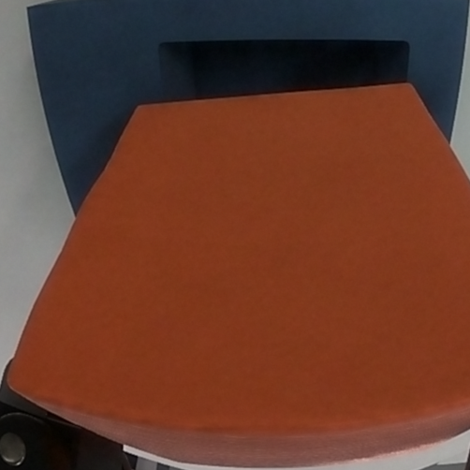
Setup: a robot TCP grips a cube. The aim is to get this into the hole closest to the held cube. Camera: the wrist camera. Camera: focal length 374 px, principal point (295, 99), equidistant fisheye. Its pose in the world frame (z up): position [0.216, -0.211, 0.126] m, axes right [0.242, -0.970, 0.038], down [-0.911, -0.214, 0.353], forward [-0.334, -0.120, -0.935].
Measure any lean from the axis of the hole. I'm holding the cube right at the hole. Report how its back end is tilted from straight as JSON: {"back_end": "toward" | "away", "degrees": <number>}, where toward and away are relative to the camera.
{"back_end": "away", "degrees": 10}
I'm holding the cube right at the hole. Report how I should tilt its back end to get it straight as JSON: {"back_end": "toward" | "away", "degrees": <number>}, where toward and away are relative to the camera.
{"back_end": "toward", "degrees": 10}
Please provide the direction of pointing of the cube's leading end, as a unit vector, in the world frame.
[0.16, 0.05, -0.99]
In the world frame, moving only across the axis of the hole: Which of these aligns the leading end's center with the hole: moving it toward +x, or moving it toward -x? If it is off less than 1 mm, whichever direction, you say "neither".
+x
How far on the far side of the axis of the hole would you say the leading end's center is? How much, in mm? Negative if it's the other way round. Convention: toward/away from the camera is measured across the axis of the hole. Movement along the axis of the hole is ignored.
7.3
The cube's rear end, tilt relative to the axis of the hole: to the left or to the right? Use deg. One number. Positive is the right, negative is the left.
0
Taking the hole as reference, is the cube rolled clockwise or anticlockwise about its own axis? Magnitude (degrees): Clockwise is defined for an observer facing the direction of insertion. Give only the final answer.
Anticlockwise, 5 deg
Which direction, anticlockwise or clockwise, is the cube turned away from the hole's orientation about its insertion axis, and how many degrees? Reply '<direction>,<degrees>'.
anticlockwise,5
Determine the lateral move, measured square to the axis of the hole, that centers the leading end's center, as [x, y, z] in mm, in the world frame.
[7.2, 1.4, 0.0]
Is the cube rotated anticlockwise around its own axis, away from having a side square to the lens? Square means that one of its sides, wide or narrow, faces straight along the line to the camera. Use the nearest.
Yes
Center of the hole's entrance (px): (285, 160)
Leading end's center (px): (284, 198)
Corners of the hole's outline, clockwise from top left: (157, 42), (410, 40), (382, 244), (188, 247)
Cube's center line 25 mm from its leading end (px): (287, 282)
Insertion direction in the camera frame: [-0.04, -0.35, 0.93]
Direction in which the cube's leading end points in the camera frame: [-0.04, -0.50, 0.86]
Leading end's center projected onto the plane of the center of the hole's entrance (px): (284, 184)
